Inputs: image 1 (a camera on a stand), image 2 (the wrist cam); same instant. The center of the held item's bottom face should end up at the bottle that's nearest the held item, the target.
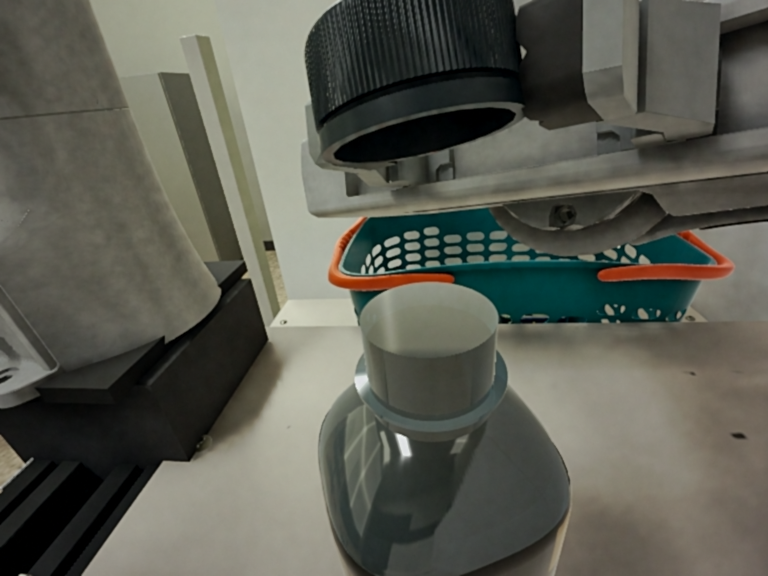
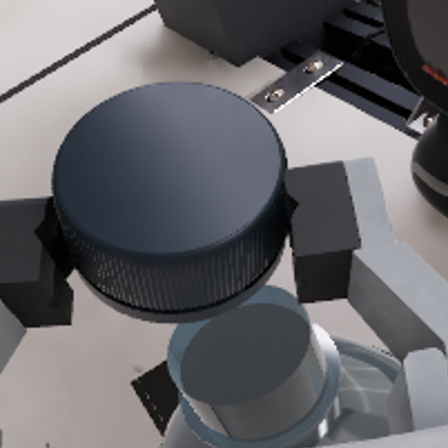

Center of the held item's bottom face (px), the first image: [421, 140]
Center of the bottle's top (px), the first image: [427, 313]
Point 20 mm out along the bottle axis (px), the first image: [423, 234]
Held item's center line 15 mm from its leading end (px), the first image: [407, 57]
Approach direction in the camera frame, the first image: [0.09, 0.88, 0.47]
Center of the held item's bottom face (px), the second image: [177, 228]
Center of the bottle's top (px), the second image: [237, 341]
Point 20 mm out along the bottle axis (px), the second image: [207, 285]
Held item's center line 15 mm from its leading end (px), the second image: [169, 175]
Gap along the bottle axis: 38.6 mm
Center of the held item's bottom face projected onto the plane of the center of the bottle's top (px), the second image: [240, 346]
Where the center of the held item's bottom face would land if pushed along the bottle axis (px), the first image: [428, 309]

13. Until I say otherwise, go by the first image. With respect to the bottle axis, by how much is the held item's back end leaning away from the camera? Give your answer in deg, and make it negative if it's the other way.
17

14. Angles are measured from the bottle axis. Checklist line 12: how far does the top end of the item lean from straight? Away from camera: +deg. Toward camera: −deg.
17°

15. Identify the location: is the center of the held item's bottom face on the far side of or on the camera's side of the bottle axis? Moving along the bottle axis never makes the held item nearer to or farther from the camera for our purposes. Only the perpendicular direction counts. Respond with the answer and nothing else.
Far side

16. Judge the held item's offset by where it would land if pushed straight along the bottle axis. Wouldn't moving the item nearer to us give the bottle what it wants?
Yes

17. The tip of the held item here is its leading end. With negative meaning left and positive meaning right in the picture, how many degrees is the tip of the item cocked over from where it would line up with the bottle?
7°

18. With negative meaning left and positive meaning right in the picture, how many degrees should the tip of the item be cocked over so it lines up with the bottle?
-7°

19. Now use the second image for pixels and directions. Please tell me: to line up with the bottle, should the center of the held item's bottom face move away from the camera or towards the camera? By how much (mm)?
Away, 1.8 mm

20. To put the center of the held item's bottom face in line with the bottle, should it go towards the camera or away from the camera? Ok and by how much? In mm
Away, 1.8 mm

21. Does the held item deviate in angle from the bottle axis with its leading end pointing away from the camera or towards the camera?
Away

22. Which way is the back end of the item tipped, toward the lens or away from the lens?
Toward the lens
